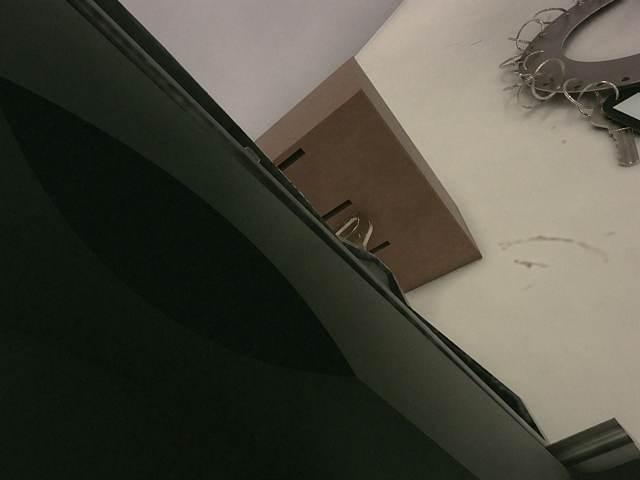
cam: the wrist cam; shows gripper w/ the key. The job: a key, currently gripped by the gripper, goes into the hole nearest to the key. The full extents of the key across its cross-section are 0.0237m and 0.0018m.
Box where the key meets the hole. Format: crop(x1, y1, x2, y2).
crop(280, 170, 390, 280)
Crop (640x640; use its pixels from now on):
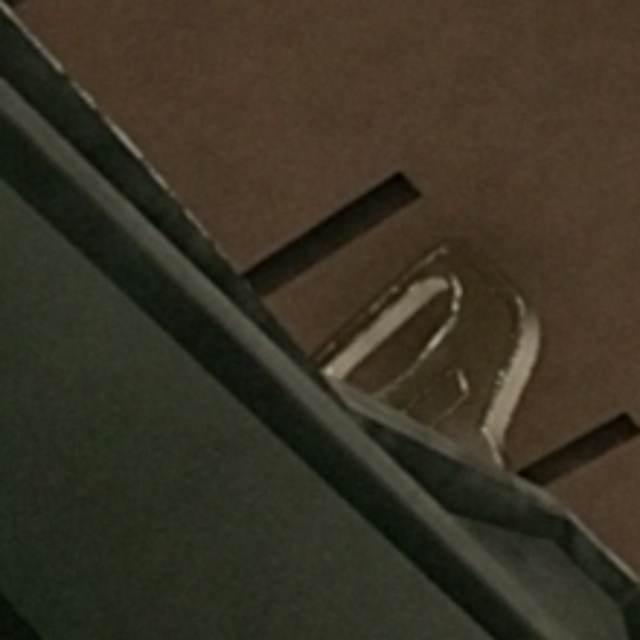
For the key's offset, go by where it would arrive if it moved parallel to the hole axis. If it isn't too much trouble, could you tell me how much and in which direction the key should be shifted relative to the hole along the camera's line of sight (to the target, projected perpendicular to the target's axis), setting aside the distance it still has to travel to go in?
2 mm away from the camera
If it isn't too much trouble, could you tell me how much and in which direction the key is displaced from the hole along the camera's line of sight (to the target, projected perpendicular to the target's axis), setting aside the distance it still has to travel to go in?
2 mm toward the camera
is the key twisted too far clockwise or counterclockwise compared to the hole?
counterclockwise
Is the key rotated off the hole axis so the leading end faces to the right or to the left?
left
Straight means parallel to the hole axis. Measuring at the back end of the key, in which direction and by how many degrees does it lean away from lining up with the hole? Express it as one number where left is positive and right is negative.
-11°
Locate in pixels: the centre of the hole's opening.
[293, 259]
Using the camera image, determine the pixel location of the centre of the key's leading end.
[375, 305]
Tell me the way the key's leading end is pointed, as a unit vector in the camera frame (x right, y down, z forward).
[-0.18, -0.65, 0.74]
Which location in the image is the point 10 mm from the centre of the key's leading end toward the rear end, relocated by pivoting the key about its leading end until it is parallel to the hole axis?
[382, 385]
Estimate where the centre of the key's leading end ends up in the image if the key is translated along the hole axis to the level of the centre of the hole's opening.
[370, 237]
